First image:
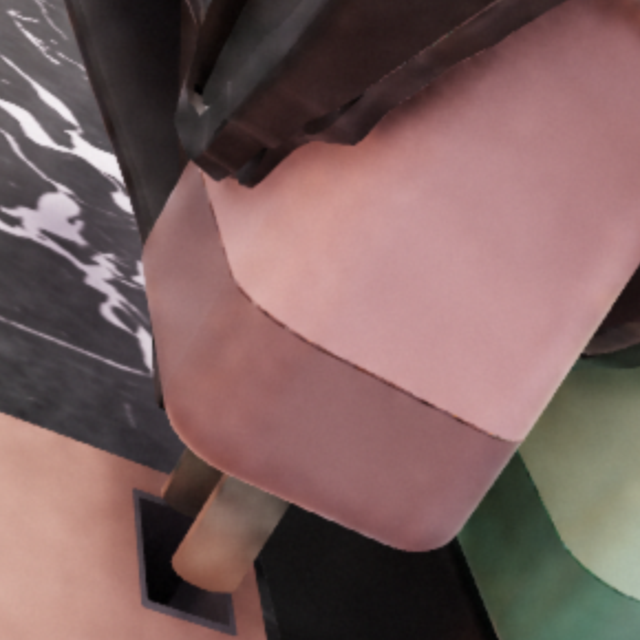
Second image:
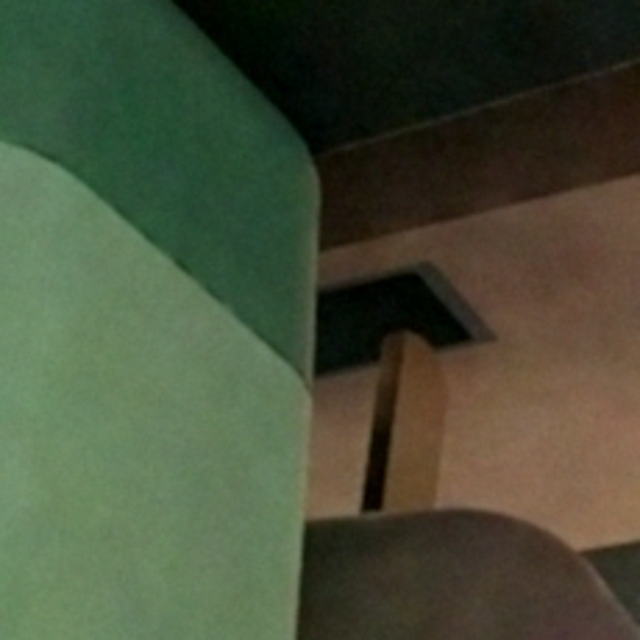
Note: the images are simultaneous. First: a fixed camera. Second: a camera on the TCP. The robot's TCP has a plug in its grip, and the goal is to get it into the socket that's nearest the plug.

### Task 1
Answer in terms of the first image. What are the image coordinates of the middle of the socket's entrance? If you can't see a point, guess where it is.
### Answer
[183, 559]

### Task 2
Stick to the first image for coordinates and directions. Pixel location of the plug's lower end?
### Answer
[191, 547]

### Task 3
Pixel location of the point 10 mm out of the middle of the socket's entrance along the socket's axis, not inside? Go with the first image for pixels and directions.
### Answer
[231, 479]

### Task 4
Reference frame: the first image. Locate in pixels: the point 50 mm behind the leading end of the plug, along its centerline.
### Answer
[485, 68]

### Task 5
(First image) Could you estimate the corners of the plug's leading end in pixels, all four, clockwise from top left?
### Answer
[155, 496], [214, 521], [229, 600], [166, 576]

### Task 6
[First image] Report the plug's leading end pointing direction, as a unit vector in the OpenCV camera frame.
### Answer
[-0.55, 0.75, 0.37]

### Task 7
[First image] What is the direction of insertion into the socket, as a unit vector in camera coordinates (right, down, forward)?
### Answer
[-0.54, 0.71, 0.46]

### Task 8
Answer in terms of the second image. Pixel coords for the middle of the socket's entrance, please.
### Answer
[316, 335]

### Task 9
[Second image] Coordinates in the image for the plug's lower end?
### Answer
[315, 360]

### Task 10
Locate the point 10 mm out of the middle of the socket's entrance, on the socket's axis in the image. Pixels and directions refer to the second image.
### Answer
[310, 493]

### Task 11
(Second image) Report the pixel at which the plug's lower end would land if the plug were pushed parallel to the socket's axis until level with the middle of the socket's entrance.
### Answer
[316, 334]

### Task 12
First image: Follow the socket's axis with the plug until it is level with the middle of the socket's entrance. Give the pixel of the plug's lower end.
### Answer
[184, 560]

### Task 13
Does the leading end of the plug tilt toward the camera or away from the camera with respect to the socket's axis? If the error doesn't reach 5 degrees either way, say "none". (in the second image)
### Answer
none

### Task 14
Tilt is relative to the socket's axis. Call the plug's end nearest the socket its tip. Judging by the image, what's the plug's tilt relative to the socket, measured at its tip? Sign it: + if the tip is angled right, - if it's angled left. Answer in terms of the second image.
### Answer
6°

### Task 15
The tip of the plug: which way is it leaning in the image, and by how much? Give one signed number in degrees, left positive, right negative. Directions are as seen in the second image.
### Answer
-6°

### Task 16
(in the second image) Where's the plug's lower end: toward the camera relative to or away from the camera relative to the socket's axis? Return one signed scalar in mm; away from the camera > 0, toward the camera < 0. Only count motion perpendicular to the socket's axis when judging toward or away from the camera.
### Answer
-0.1

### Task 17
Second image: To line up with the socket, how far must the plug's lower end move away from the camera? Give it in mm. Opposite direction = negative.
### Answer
0.1

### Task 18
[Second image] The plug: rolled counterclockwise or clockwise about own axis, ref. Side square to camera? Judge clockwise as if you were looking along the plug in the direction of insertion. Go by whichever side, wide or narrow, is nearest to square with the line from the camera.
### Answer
Counterclockwise

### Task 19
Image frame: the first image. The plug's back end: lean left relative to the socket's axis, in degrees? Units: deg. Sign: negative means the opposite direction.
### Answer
-1

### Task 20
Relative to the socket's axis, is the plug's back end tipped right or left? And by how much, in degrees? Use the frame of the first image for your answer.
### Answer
Right, 1 degree
